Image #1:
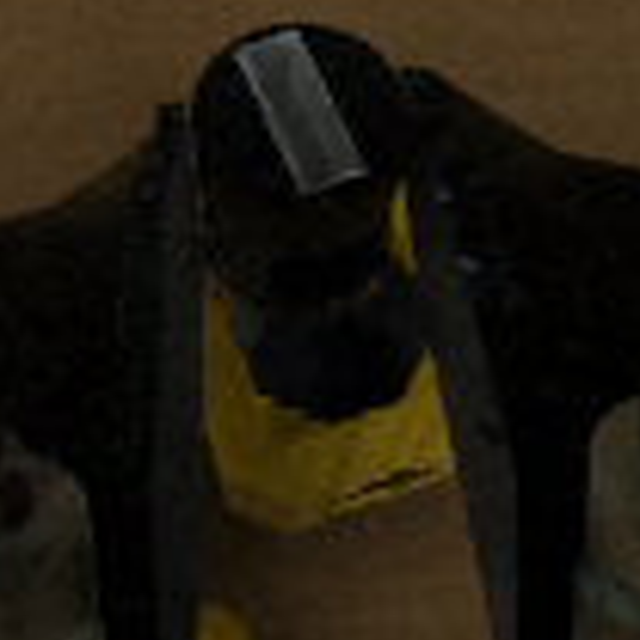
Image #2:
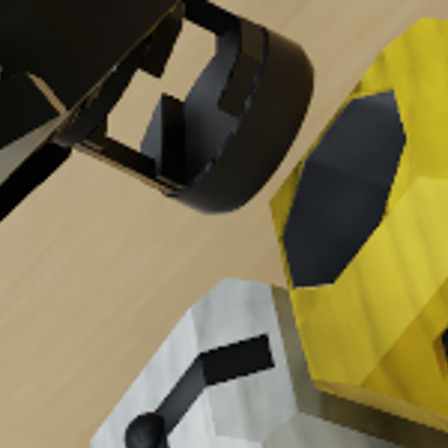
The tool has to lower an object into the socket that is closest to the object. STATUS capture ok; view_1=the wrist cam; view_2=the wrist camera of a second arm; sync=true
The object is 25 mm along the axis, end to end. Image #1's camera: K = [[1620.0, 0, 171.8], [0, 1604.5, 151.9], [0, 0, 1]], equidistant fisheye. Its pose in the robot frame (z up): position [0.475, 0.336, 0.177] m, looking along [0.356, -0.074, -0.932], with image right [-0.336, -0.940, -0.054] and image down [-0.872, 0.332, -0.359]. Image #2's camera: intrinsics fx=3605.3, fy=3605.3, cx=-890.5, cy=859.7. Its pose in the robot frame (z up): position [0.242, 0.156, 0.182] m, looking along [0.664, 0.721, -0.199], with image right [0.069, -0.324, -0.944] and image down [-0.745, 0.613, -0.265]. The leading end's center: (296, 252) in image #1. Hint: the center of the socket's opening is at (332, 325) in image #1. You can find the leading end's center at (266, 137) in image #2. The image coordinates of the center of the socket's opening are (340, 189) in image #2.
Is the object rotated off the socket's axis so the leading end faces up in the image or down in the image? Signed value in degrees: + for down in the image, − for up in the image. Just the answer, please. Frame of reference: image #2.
7
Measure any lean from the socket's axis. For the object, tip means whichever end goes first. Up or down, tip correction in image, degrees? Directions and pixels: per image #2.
Up 7°
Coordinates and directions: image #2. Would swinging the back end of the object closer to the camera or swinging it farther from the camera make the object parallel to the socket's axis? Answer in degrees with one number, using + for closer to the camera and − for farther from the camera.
6
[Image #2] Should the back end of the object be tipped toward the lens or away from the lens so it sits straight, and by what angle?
Toward the lens, 6°
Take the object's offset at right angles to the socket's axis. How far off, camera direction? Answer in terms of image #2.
6.1 mm too far from the camera.
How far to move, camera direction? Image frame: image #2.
6.1 mm toward the camera.
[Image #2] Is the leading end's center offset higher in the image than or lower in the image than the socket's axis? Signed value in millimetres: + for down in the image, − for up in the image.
-2.1
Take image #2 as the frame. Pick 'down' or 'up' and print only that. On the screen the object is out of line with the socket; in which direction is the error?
up
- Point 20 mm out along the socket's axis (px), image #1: (342, 263)
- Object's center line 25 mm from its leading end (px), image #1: (299, 111)
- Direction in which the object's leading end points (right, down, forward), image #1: [0.06, 0.50, 0.86]
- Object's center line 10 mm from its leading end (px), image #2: (171, 90)
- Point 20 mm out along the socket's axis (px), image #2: (143, 121)
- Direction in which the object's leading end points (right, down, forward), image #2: [0.91, 0.40, 0.13]
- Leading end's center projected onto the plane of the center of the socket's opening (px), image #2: (321, 156)
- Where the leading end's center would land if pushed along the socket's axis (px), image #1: (295, 270)
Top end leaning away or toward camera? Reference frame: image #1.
away
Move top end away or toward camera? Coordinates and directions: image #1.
toward
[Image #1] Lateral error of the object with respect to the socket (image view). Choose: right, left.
Left
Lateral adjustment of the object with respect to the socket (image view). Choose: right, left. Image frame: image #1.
Right
